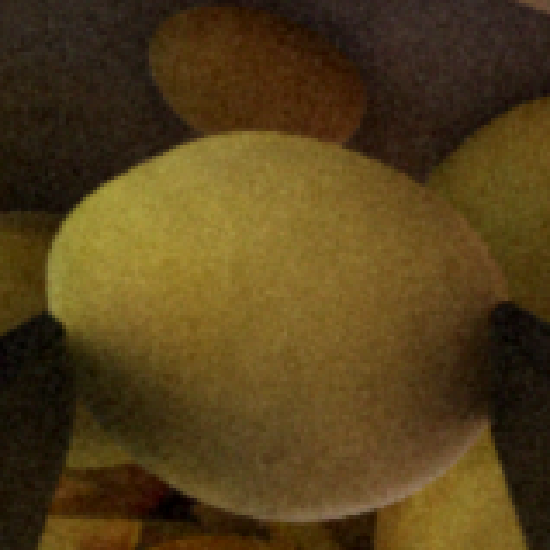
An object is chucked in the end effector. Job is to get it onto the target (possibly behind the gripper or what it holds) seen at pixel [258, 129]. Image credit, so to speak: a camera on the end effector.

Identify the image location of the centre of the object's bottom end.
(281, 312)
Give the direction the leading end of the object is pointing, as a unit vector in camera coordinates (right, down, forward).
[-0.01, -0.57, 0.82]
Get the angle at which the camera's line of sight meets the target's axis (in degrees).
45
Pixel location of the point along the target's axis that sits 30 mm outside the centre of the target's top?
(262, 266)
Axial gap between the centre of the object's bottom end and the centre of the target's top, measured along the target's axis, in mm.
43 mm
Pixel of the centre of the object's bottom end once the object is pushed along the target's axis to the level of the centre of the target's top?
(272, 105)
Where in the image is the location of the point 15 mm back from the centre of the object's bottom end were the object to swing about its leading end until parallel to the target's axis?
(285, 397)
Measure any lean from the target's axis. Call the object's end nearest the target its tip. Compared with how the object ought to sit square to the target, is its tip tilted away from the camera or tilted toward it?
Away from the camera
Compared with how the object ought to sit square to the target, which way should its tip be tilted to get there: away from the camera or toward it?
Toward it
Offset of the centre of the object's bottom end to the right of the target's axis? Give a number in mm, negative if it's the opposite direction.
+3
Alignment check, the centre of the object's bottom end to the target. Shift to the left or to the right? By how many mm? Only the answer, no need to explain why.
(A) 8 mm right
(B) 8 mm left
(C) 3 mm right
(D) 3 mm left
D
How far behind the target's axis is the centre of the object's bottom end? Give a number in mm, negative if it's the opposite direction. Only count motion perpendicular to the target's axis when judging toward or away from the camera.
-6
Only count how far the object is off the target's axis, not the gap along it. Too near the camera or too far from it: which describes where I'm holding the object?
Too near the camera.
